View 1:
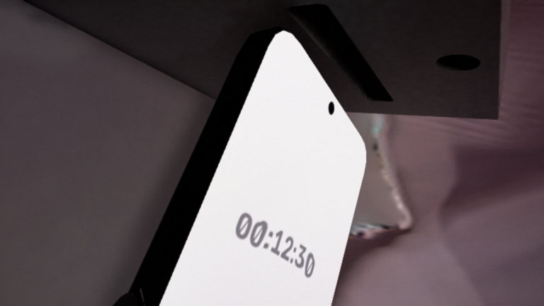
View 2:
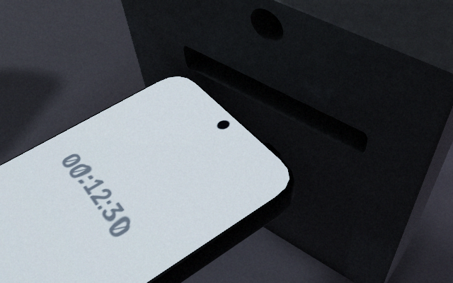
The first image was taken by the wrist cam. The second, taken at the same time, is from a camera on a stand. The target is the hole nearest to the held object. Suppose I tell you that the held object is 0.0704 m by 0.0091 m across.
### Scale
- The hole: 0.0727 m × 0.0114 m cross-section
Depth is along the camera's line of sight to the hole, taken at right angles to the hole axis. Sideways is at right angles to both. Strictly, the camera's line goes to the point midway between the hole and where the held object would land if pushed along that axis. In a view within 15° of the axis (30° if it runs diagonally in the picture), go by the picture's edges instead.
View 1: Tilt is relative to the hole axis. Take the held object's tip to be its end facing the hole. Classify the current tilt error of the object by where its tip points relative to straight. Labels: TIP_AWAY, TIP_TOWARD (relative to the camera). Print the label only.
TIP_AWAY
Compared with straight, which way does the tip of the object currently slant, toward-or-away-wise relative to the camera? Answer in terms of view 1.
Away from the camera
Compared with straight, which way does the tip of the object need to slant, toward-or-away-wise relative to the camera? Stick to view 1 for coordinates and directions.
Toward the camera
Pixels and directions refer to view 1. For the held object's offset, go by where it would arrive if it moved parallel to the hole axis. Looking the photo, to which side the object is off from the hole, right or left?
Left
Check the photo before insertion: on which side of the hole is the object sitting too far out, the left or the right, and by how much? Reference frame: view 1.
The left, 7.4 mm
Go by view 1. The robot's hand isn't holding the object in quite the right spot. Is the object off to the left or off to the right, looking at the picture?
It's off to the left.
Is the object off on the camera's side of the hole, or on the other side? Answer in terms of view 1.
the camera's side
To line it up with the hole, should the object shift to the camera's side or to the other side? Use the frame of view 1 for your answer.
the other side
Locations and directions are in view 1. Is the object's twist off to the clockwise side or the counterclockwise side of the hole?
counterclockwise
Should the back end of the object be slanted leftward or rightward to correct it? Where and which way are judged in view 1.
It should be slanted rightward.
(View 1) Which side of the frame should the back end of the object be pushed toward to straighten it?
Right
